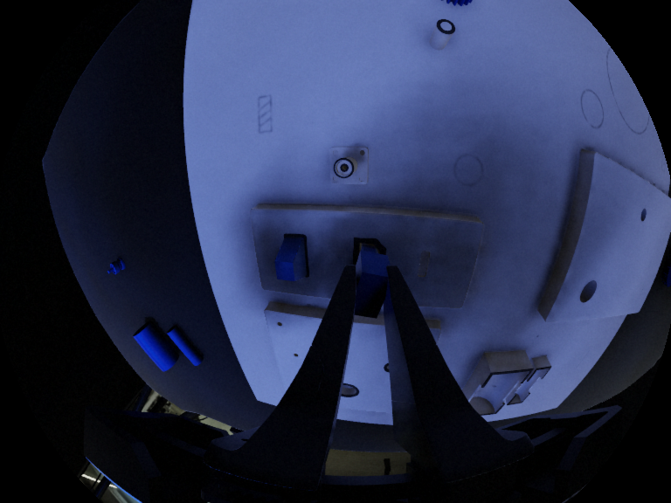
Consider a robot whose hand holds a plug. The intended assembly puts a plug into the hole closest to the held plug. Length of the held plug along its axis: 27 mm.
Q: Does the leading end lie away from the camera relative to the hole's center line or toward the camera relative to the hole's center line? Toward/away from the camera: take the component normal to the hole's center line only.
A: toward
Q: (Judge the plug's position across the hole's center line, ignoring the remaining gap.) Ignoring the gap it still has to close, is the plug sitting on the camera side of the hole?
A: Yes
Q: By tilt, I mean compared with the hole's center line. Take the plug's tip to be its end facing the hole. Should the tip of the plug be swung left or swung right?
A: It should be swung right.
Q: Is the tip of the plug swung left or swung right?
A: It's swung left.
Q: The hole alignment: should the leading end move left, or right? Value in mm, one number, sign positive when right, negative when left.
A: 1.1
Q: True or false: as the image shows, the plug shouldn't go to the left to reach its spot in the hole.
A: True
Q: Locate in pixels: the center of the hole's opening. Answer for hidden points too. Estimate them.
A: x=368, y=261
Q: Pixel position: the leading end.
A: x=366, y=260
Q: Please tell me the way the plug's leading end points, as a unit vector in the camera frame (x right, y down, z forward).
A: [0.05, -0.49, 0.87]
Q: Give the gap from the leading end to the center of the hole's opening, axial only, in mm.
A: 2.7
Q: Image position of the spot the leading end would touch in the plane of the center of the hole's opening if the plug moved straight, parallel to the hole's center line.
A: x=366, y=258
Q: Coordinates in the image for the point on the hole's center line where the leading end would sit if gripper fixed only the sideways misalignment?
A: x=367, y=264
